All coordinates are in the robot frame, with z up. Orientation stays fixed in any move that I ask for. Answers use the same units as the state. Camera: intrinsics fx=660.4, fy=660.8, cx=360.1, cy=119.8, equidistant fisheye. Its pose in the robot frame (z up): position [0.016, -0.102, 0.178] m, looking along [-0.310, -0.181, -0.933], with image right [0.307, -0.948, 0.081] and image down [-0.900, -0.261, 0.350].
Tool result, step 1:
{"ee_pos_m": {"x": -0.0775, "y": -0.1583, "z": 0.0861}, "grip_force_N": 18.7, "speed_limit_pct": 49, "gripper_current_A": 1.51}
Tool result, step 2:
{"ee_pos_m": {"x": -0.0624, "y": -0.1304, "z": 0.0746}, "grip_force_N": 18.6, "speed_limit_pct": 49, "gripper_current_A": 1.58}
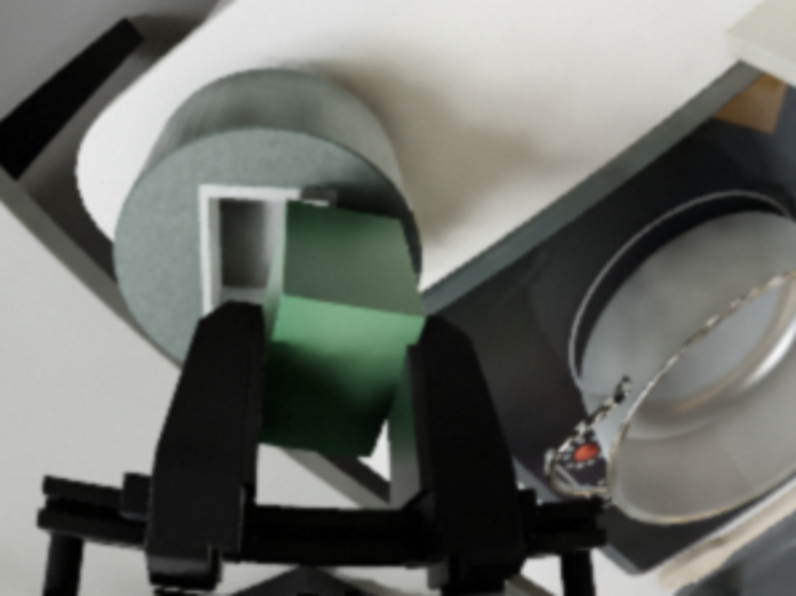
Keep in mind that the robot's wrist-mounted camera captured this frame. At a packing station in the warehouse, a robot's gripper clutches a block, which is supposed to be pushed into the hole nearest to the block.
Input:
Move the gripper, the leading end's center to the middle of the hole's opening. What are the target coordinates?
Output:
{"x": -0.0670, "y": -0.1173, "z": 0.0703}

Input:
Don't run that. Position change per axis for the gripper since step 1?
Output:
{"x": 0.0151, "y": 0.0279, "z": -0.0115}

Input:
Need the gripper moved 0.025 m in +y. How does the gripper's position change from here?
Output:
{"x": 0.0000, "y": 0.0250, "z": 0.0000}
